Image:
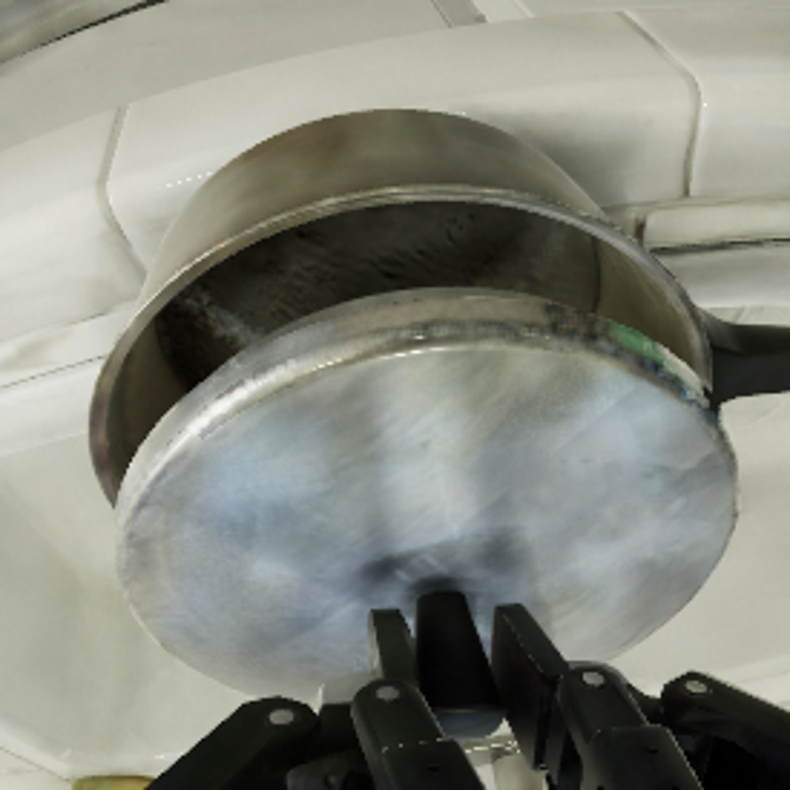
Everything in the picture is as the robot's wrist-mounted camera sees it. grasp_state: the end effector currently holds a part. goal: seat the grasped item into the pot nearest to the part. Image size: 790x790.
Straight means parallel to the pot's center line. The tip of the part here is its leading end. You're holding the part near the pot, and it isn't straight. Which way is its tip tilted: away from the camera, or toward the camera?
away

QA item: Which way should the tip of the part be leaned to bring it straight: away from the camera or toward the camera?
The tip should be leaned 5.1° toward the camera.

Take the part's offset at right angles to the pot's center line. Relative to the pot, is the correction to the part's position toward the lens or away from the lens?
Toward the lens

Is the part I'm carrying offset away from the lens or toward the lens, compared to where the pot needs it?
It's offset away from the lens.

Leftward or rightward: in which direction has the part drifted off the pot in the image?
Rightward
